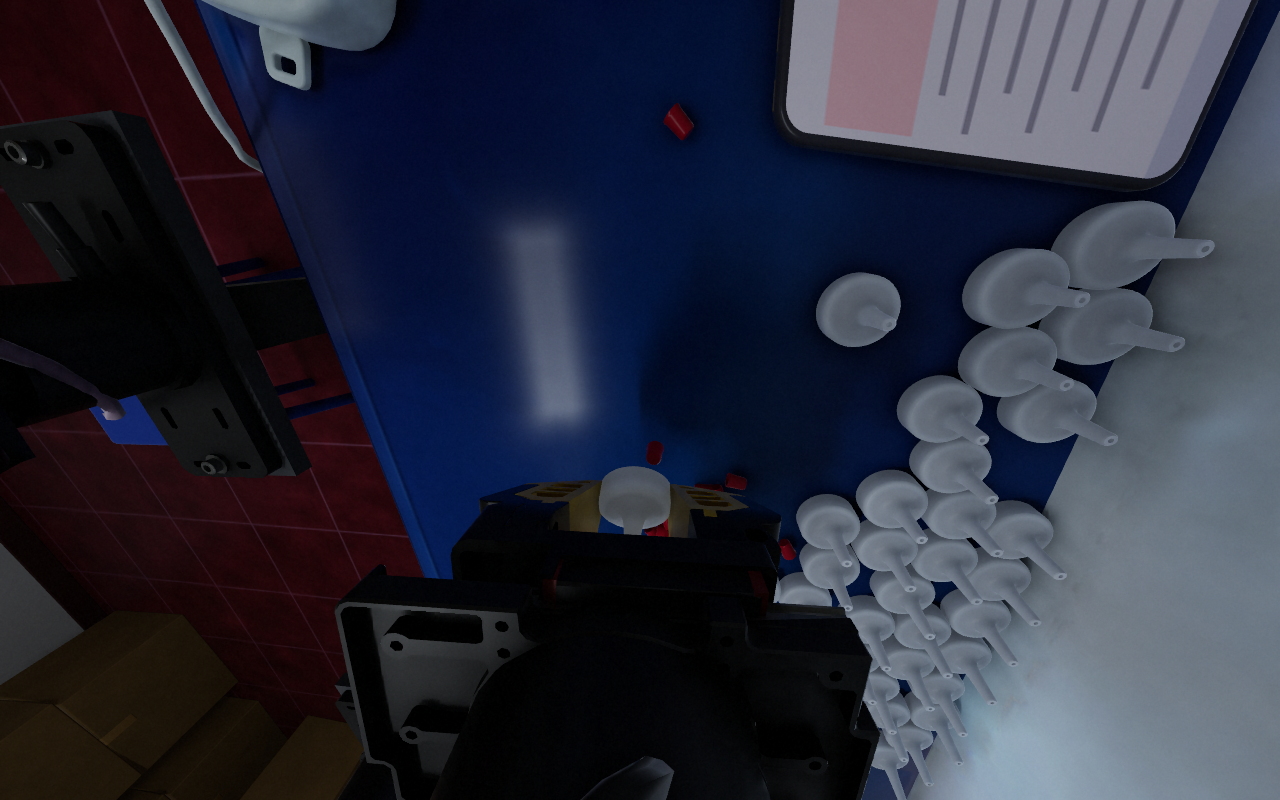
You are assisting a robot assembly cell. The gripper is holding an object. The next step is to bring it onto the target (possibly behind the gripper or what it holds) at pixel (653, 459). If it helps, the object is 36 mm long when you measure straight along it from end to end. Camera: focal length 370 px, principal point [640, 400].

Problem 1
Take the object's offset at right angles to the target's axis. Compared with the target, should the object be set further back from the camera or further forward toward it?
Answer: Further forward

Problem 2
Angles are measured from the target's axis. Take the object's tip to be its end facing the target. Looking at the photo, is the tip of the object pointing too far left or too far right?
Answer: It's pointing too far left.

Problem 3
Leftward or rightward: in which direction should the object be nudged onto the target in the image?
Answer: Rightward

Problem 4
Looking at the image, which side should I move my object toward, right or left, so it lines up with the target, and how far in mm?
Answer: Right, 5.1 mm

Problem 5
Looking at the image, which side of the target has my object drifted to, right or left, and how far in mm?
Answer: Left, 5.1 mm

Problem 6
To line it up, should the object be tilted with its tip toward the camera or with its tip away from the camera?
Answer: Tilt it 16° with its tip away from the camera.

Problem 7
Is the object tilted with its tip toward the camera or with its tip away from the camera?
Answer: It's tilted 16° with its tip toward the camera.

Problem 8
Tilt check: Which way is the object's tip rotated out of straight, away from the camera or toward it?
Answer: The tip is rotated 16° toward the camera.
